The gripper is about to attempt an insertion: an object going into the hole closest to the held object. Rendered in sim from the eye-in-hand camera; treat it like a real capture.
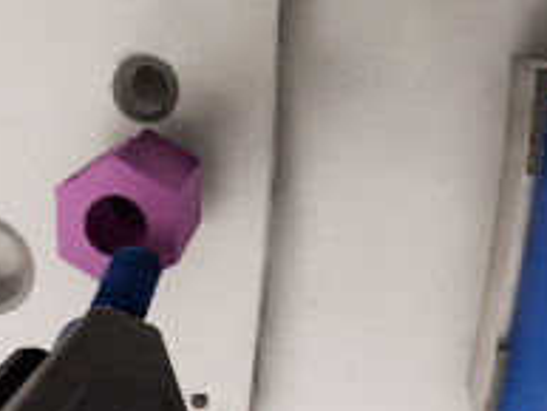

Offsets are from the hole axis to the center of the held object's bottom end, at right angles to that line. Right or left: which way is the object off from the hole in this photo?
It's off to the right.
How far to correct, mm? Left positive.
4 mm
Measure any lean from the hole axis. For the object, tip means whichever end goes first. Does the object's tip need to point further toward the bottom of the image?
Yes
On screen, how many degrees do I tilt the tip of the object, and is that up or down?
16°, down
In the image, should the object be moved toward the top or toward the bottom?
Top
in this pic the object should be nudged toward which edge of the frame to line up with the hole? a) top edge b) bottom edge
a
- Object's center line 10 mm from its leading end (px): [120, 305]
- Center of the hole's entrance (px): [115, 226]
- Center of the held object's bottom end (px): [136, 265]
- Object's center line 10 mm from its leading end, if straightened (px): [120, 288]
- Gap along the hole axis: 3 mm
